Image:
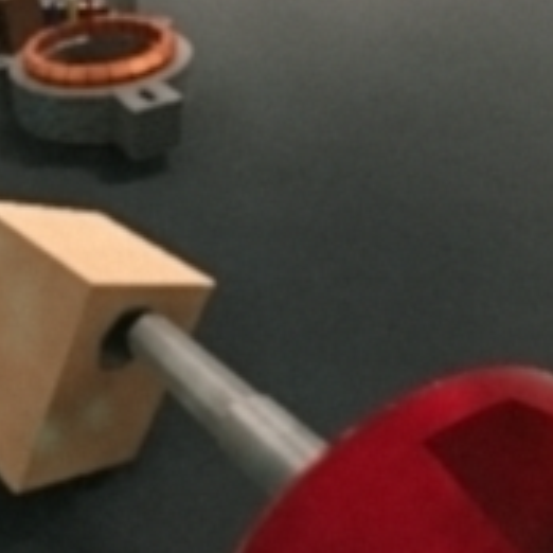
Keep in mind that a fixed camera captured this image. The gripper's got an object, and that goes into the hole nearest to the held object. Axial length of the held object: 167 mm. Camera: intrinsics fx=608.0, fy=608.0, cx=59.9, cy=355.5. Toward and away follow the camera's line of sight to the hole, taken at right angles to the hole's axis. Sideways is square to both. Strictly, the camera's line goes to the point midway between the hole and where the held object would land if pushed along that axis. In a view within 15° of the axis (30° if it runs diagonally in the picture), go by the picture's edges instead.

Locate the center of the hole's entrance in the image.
(125, 338)

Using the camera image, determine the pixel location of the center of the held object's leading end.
(146, 334)

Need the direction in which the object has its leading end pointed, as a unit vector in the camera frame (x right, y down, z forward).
[-0.34, -0.45, 0.83]

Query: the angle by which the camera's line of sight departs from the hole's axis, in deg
57°

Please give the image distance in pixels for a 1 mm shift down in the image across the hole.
4.3

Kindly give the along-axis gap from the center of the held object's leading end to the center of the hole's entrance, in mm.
4.4 mm

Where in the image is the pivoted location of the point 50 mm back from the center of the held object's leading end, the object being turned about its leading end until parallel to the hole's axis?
(341, 475)

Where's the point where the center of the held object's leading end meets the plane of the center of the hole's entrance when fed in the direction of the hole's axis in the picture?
(133, 325)

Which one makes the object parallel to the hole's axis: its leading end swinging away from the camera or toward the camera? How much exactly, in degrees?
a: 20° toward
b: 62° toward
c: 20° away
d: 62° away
a

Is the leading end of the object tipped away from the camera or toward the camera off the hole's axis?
Away
